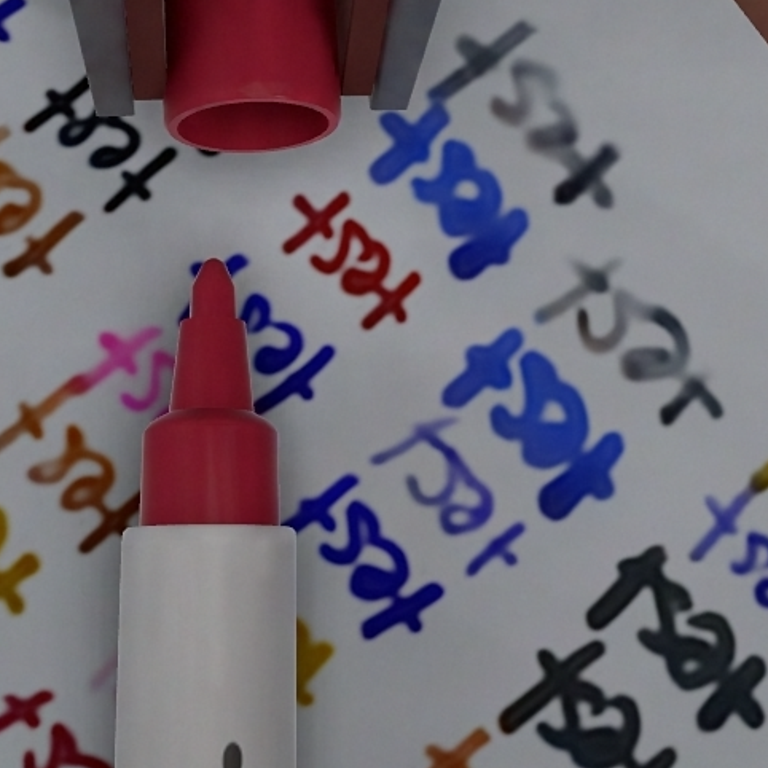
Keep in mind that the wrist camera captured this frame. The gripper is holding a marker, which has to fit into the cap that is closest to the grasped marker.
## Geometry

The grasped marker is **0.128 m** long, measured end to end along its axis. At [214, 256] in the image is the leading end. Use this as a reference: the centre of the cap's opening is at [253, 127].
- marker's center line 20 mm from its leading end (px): [210, 456]
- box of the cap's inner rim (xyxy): [177, 101, 329, 150]
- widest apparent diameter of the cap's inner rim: 152 px
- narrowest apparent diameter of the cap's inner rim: 49 px
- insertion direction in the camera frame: [-0.06, -0.97, 0.23]
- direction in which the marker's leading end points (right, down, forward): [-0.01, -0.97, 0.24]
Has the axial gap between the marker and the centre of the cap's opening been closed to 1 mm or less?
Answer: no
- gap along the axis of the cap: 8.7 mm
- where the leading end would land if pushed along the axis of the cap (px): [210, 173]
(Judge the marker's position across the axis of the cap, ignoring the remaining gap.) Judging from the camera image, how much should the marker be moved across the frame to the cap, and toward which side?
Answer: 4.3 mm toward the right
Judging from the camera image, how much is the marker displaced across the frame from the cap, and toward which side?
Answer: 4.3 mm toward the left
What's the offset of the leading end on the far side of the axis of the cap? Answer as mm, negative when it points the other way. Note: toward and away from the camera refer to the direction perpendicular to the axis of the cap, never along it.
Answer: 14.1
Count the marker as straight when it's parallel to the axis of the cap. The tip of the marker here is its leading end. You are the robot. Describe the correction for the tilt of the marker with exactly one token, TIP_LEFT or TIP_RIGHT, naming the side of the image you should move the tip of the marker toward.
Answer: TIP_LEFT
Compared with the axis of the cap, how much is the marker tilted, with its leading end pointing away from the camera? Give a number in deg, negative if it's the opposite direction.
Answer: 1
